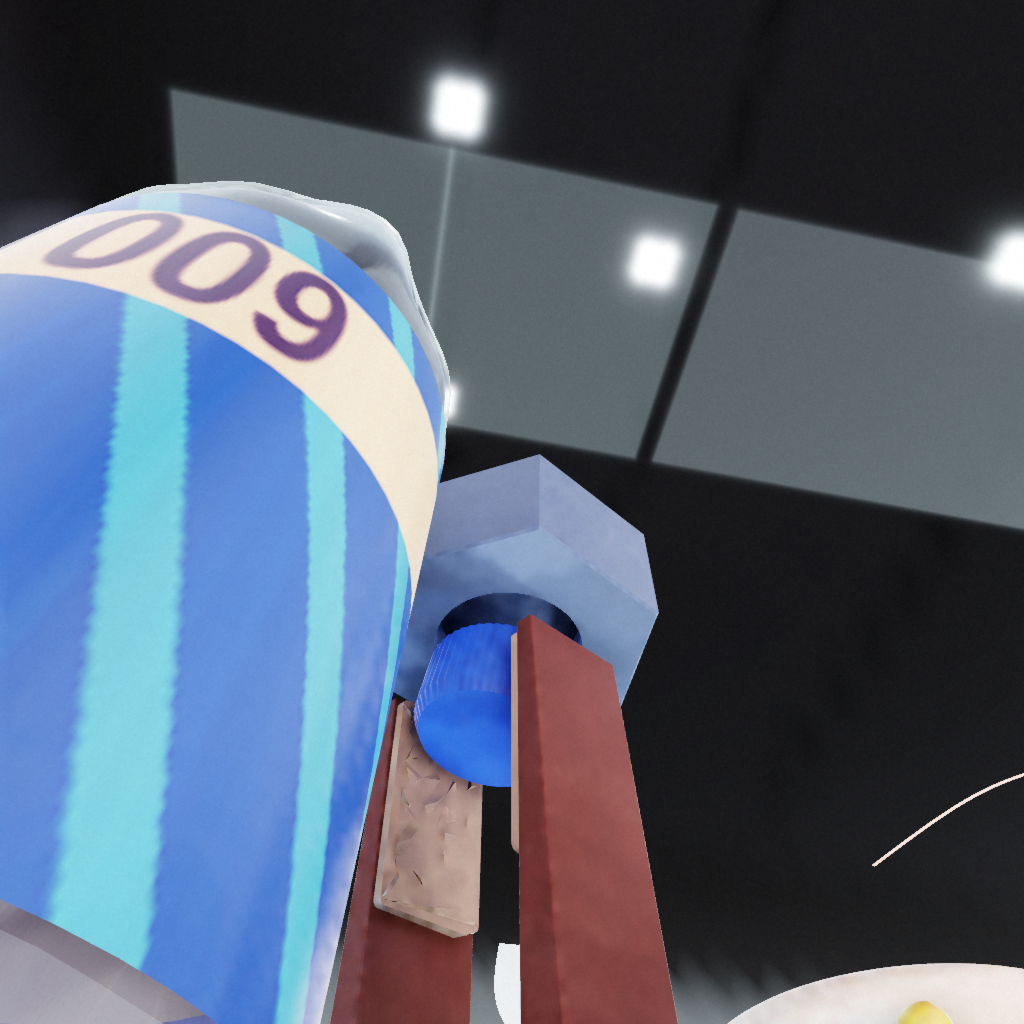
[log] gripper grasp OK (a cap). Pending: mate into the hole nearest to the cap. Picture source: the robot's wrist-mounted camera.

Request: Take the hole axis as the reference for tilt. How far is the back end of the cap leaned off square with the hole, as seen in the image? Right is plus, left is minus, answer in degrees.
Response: -7°

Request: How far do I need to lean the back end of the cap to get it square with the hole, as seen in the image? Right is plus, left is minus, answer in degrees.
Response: 7°

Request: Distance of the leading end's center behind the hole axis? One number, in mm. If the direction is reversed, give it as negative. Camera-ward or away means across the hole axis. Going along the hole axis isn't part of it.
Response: 3

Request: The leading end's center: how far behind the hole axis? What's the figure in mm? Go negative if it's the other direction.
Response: 3
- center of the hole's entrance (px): [508, 649]
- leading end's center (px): [502, 678]
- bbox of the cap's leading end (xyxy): [430, 622, 575, 728]
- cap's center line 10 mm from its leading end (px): [493, 716]
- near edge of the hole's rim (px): [511, 592]
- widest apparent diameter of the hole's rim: 148 px
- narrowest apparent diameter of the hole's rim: 106 px
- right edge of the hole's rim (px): [582, 653]
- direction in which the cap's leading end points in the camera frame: [0.16, -0.55, 0.82]
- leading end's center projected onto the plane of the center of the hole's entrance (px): [503, 659]
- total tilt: 7 deg
